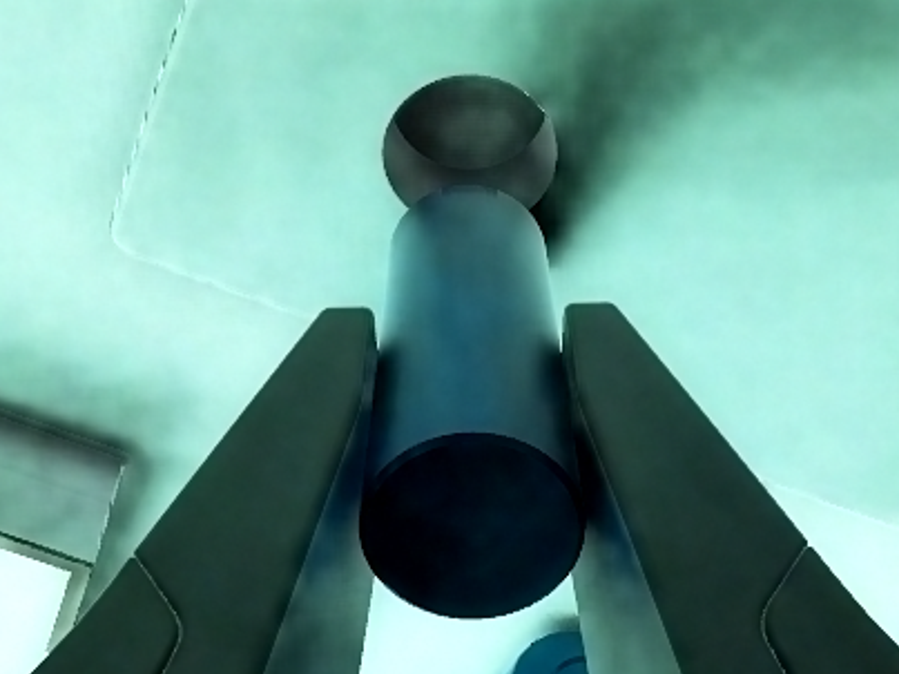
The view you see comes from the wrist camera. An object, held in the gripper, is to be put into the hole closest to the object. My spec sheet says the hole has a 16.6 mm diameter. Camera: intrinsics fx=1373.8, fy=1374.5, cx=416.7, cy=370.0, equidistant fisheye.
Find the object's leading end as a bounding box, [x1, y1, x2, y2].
[389, 183, 545, 326]
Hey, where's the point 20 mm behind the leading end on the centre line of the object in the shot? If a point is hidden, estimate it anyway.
[469, 345]
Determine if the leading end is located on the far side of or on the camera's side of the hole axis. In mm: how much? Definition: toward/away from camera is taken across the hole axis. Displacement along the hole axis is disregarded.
10.5 mm to the far side
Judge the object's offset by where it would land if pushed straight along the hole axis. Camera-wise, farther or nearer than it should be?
Farther
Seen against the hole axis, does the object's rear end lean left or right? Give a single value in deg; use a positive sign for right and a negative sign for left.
0
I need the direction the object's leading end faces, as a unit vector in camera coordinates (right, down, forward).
[0.03, -0.46, 0.89]
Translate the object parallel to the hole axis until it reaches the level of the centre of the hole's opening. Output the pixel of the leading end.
[467, 248]
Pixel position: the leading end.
[467, 256]
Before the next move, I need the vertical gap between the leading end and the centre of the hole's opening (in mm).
1.6
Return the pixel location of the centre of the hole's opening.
[469, 155]
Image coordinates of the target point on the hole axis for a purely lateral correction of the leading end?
[469, 162]
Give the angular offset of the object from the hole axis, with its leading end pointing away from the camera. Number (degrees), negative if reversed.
+7
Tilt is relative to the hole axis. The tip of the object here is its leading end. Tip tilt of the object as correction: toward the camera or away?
As correction, the tip should be tilted 7° toward the camera.
